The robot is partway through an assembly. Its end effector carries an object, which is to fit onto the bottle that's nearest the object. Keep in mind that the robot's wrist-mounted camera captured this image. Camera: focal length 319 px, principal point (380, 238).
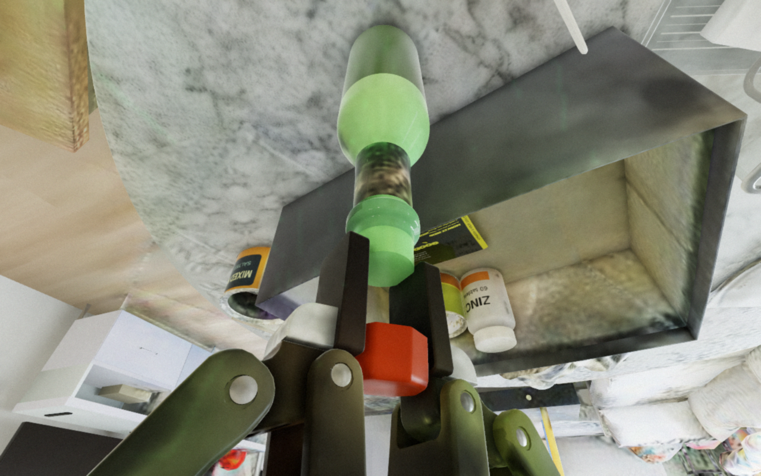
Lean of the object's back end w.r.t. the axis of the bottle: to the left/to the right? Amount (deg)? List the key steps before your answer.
Leading end at (384, 338)
10 mm back along its center line: (382, 374)
If it were straight, that would be at (384, 374)
The difference has a component of 2.0 px to the left
At about 3.73 px/mm, that's 2.0 / 3.73 = 0.5 mm
Its back end leans asin(0.5 / 10) = 3° that way, so its leading end points to the right
=> left, 3°

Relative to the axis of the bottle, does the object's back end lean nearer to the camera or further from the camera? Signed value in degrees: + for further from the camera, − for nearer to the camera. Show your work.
If it were straight, the object would be seen about 67° from end-on
It's seen about 71° from end-on
Its back end leans 71 - 67 = 4° further from the camera, so its leading end points nearer to the camera
=> +4

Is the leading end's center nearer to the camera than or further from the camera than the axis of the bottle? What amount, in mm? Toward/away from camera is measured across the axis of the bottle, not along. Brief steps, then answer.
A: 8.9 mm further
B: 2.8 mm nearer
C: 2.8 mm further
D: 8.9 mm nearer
Leading end at (384, 338), bottle at (382, 270)
Gap along the axis ≈ 25.5 mm
Pushed straight on, it lands at (384, 265)
Its miss has a component of 4.8 px nearer to the camera
Scale that way ≈ 1.69 px/mm
Offset = 4.8 / 1.69 = 2.8 mm
=> B

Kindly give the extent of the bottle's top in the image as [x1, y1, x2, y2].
[351, 250, 413, 287]

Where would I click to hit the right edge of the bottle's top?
(414, 270)

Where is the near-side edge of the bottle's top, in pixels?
(382, 250)

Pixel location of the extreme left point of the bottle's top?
(351, 270)

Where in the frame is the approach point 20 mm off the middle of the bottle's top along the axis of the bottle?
(382, 324)

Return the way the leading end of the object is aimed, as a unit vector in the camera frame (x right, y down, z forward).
[0.06, -0.81, 0.59]
